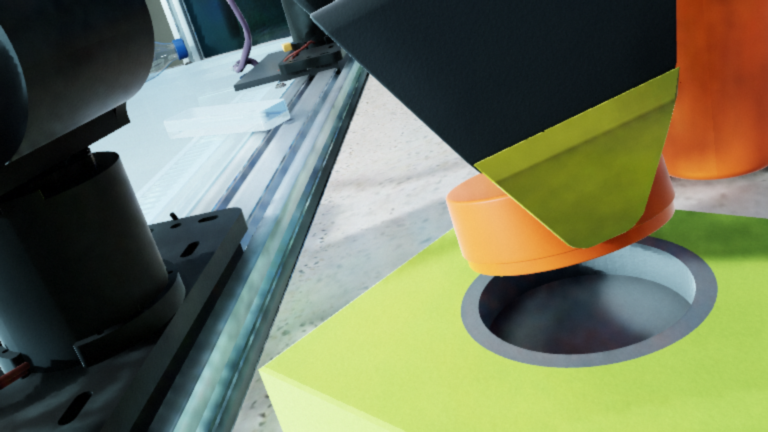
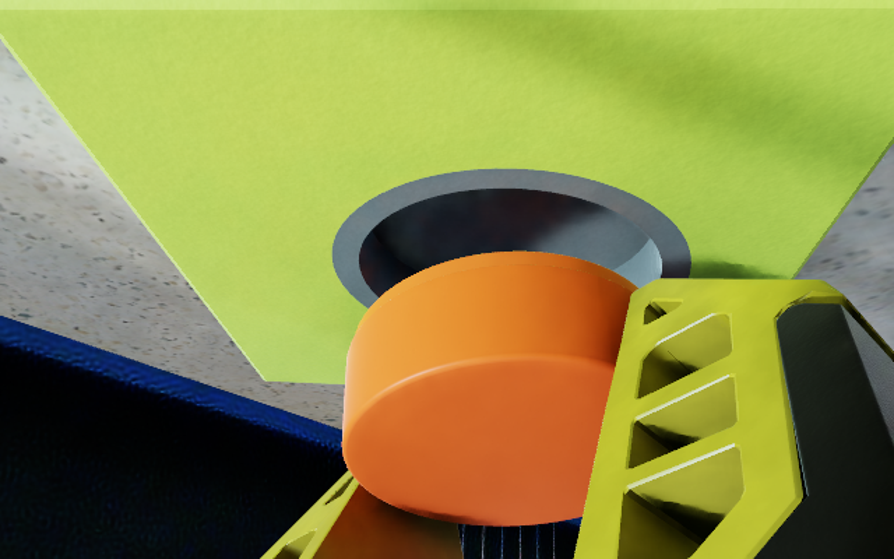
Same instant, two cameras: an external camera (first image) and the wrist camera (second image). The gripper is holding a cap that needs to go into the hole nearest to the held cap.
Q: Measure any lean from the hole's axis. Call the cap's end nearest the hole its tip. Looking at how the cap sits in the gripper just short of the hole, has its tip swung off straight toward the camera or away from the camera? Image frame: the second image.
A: Its tip has swung 12.5° away from the camera.
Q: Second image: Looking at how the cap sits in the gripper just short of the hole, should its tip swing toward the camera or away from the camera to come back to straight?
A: Its tip should swing 12.5° toward the camera.
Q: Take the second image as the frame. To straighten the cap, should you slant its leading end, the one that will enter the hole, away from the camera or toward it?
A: toward
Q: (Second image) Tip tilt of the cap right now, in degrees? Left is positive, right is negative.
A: +5.1°
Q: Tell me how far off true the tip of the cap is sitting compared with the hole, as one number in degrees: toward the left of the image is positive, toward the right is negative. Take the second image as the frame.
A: 5.1°
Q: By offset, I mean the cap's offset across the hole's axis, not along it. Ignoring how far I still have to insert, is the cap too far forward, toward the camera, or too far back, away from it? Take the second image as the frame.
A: It's too far forward.
